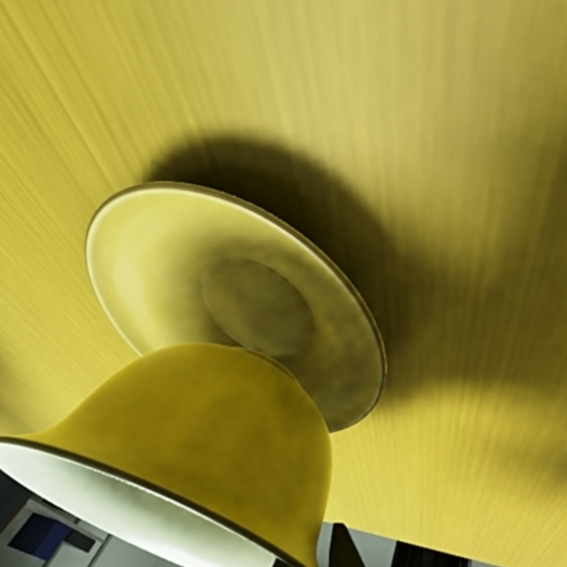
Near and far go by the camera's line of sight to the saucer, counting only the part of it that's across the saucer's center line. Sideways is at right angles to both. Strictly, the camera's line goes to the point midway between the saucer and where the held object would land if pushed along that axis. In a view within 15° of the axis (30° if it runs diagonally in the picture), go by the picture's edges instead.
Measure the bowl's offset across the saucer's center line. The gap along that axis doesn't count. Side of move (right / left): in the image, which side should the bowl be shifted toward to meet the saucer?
Left

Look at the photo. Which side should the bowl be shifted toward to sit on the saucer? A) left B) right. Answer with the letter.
A

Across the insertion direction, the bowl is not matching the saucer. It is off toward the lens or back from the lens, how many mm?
Back from the lens, 10 mm.

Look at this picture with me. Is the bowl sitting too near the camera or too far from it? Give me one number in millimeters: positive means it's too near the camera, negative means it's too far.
-10 mm

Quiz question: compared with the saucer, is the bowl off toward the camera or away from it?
Away from it
